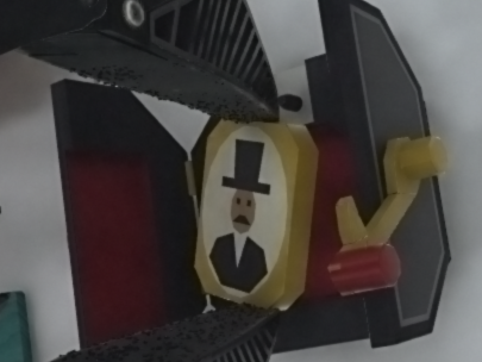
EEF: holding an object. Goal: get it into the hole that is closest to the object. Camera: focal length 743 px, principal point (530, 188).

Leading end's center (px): (265, 211)
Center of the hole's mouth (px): (303, 216)
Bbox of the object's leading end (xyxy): [214, 117, 322, 314]
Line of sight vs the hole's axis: 35.9°
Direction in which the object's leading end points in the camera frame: [0.54, 0.03, 0.84]
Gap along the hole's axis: 19 mm
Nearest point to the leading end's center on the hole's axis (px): (260, 216)
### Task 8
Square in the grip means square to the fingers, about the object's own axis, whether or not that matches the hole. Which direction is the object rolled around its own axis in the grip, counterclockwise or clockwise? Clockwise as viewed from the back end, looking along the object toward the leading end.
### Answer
Clockwise
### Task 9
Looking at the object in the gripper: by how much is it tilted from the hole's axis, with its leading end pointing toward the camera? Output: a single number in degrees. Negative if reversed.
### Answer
+14.0
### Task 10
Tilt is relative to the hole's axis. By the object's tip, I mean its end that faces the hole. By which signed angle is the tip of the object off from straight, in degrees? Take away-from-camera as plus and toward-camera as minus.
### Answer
-14.0°
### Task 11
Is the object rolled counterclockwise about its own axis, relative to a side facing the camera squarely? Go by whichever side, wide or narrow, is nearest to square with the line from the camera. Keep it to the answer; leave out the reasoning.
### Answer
No
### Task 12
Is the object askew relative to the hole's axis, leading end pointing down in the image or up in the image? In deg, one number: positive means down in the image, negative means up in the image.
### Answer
-0.6
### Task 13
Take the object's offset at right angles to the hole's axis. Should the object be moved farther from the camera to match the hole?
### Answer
Yes
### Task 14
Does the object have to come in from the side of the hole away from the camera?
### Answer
No
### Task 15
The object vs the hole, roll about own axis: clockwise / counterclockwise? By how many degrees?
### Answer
Clockwise, 19.0°
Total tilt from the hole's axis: 14.0°
